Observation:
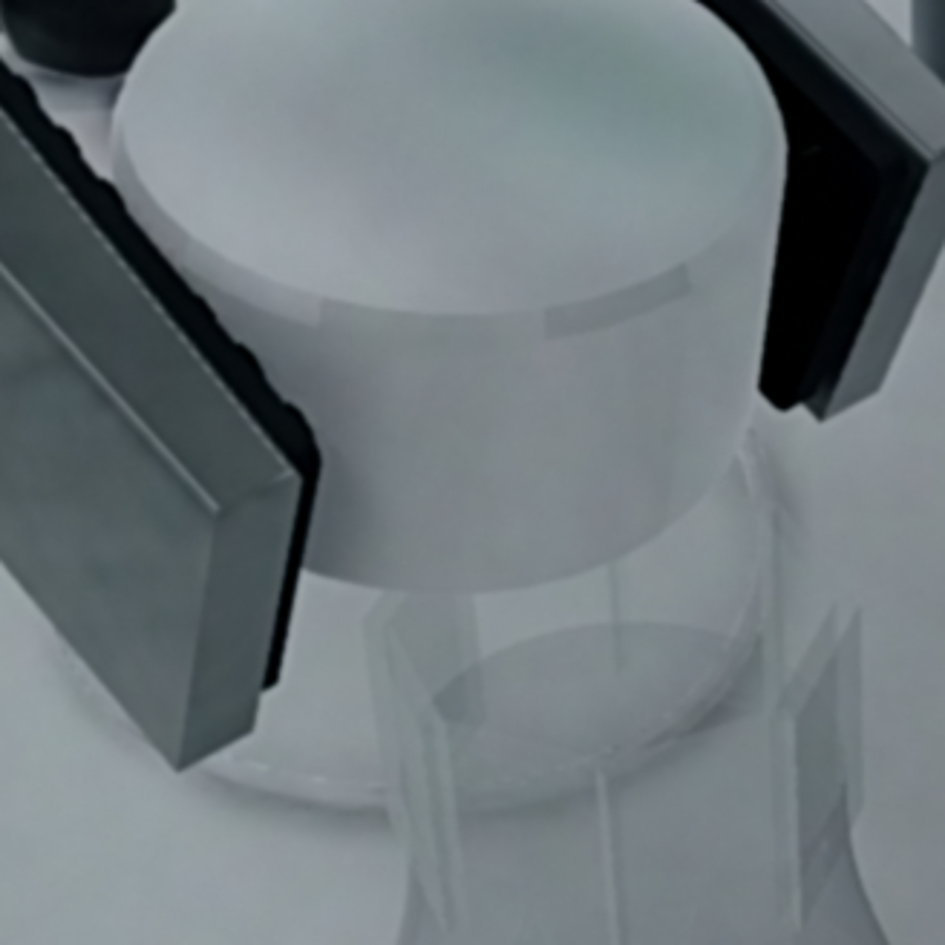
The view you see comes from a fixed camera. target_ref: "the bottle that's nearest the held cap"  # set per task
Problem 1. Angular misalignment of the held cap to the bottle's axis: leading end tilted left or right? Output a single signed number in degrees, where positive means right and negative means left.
-7

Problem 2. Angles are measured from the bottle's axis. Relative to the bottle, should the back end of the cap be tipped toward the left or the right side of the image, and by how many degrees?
Toward the left side, 7 degrees

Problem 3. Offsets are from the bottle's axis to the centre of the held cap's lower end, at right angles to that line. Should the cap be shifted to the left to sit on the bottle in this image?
No

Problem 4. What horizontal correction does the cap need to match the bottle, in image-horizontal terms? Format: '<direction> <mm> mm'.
right 8.0 mm

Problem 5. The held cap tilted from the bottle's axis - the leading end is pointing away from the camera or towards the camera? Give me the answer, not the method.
Away

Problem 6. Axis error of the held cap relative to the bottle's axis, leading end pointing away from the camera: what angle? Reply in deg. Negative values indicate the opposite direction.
8
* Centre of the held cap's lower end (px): [440, 387]
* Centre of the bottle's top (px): [607, 608]
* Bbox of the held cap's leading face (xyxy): [132, 200, 745, 609]
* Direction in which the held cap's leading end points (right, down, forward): [-0.02, 0.76, 0.65]
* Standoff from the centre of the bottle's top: 15.9 mm
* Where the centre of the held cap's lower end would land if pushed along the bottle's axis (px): [467, 620]
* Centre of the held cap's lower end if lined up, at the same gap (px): [589, 374]
